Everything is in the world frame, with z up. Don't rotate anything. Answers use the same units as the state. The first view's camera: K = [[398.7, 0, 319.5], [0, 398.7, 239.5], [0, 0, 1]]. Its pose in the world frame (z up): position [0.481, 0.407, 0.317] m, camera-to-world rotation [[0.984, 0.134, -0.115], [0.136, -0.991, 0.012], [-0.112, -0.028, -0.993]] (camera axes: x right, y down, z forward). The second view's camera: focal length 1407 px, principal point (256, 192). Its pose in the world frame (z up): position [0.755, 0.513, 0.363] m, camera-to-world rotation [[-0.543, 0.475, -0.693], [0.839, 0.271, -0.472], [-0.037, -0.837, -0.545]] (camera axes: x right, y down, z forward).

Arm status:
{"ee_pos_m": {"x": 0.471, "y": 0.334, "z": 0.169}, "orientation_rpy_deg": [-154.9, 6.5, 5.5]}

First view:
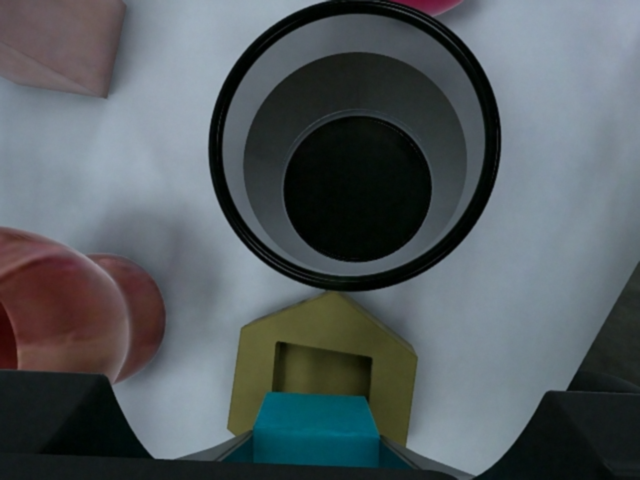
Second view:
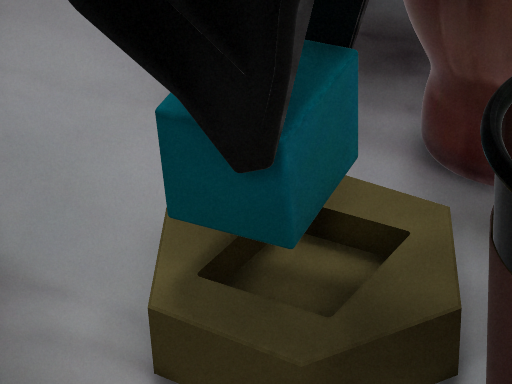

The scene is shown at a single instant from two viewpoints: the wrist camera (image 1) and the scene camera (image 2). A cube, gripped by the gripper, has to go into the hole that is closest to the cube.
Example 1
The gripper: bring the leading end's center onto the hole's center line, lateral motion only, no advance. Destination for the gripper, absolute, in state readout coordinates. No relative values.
{"x": 0.469, "y": 0.346, "z": 0.169}
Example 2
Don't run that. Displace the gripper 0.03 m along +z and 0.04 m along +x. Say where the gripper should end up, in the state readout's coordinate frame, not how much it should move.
{"x": 0.511, "y": 0.334, "z": 0.199}
